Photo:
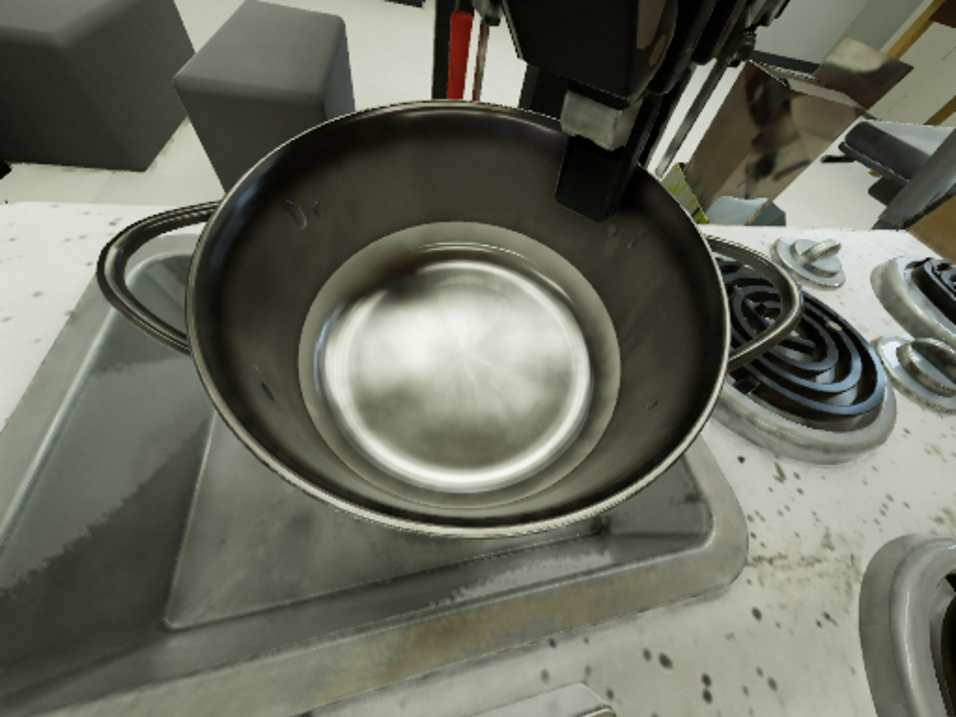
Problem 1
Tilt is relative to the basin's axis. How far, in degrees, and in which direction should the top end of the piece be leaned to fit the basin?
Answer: 4° to the right

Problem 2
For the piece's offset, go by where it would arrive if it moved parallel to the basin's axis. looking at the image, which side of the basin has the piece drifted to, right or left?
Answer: right

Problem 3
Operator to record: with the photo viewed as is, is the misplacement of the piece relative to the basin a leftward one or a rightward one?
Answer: Rightward

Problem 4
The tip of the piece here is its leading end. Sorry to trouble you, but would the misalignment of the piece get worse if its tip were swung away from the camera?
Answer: Yes

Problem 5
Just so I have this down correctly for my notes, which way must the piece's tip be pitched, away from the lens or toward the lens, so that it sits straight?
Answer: Toward

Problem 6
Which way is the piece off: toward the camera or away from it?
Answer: Away from the camera, 9.2 mm.
